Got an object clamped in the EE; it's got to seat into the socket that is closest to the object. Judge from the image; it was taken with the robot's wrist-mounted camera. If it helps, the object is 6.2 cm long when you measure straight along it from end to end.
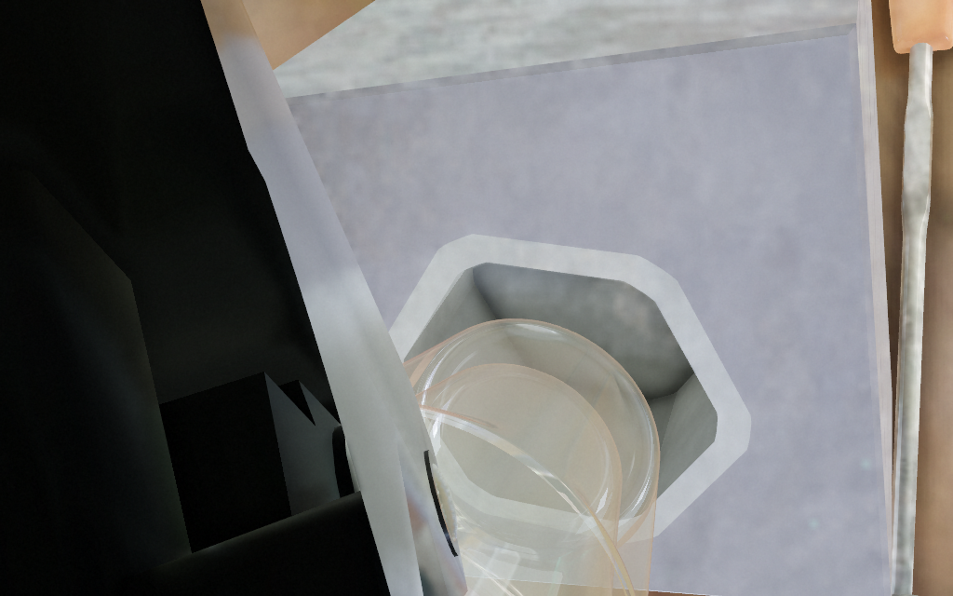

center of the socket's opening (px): x=553, y=399
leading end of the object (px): x=534, y=434
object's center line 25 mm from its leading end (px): x=471, y=528
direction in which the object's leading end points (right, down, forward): [0.35, -0.34, 0.88]
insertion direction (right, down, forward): [0.32, -0.51, 0.80]
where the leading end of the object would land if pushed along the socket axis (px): x=544, y=412
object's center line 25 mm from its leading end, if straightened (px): x=476, y=560
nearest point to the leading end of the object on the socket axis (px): x=543, y=420

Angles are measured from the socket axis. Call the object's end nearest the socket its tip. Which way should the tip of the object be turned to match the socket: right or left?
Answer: Left

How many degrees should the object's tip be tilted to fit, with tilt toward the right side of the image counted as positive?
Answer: -4.9°

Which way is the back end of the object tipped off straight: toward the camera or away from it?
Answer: The back end is tipped toward the camera.

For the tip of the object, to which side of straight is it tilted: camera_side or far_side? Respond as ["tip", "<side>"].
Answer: ["tip", "far_side"]

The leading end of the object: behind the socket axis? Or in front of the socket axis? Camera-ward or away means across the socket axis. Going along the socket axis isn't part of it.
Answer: behind

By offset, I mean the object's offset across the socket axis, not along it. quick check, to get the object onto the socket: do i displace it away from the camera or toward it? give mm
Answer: toward the camera, 3.0 mm
